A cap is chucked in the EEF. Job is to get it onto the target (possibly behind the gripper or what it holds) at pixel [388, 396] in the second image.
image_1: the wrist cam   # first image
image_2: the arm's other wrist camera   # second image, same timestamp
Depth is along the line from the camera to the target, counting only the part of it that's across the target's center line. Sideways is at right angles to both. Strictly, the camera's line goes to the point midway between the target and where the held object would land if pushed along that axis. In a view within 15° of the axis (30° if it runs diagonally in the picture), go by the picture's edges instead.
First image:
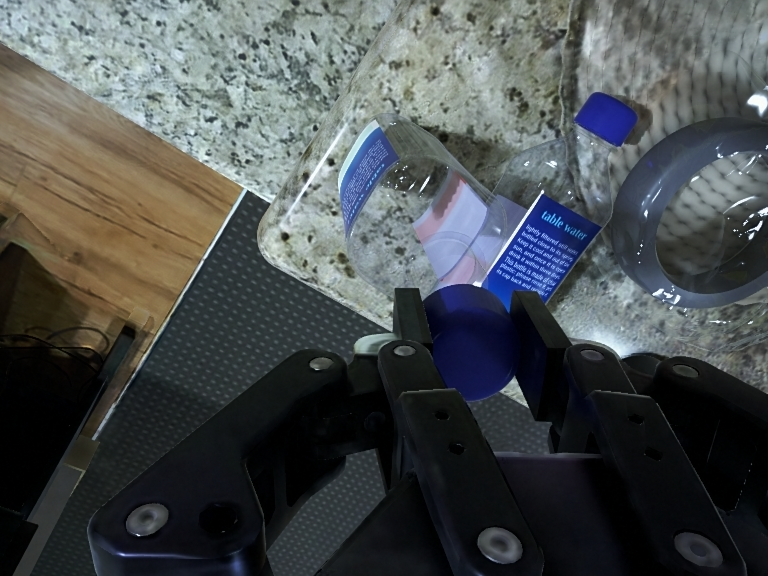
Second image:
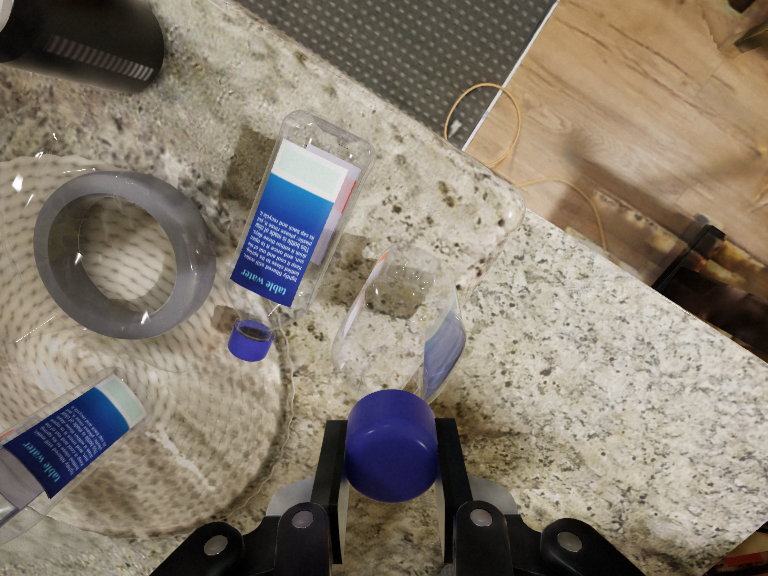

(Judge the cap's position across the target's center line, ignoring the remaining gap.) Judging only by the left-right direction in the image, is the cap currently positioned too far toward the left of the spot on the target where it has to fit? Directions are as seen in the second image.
No
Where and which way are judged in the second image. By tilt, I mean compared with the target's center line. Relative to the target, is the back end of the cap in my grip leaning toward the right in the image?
Yes
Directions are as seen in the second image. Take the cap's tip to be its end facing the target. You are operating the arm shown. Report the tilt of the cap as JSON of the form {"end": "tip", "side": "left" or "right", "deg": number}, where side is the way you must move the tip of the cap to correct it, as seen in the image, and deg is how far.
{"end": "tip", "side": "right", "deg": 5}
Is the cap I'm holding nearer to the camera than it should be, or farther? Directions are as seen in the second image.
It's nearer than it should be.
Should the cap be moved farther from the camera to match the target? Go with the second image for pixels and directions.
Yes
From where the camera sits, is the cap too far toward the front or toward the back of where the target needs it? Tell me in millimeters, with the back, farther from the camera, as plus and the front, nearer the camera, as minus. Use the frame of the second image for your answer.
-2.4 mm
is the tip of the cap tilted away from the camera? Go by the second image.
no
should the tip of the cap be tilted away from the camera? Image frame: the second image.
yes
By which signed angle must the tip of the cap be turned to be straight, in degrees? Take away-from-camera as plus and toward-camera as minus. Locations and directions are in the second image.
+2°
